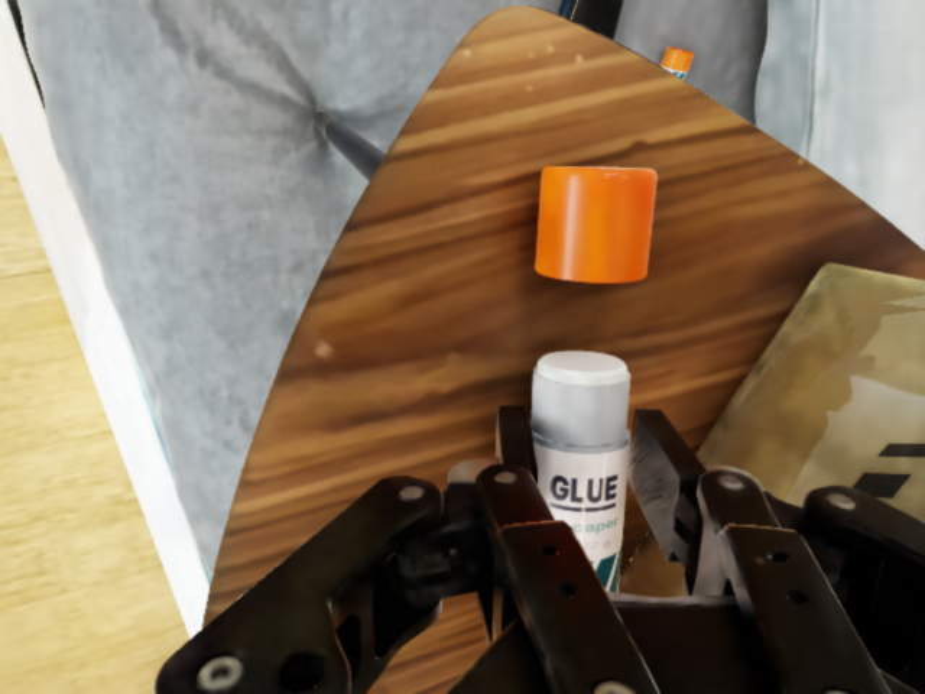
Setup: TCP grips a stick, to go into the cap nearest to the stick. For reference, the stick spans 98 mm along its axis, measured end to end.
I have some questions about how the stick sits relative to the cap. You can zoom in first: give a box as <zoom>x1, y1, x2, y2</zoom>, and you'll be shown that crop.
<zoom>360, 230, 800, 670</zoom>
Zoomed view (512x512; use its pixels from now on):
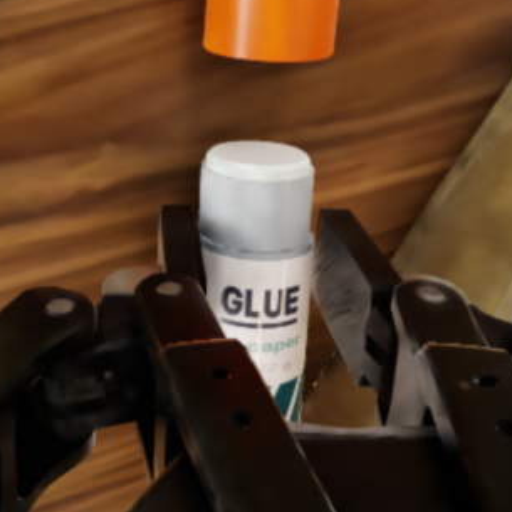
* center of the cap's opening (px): (267, 49)
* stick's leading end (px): (257, 151)
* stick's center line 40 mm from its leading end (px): (248, 319)
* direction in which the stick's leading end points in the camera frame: [0.01, -0.97, -0.24]
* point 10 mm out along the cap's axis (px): (263, 95)
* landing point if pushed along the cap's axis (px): (266, 52)
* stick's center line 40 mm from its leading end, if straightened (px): (244, 314)
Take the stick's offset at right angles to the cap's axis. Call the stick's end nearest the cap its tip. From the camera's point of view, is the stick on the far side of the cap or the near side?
The near side
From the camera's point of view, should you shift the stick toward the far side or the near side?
The far side
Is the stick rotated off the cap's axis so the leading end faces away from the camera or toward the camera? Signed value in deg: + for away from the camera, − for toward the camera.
3
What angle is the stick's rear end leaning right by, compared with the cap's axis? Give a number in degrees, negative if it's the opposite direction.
1
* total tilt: 3°
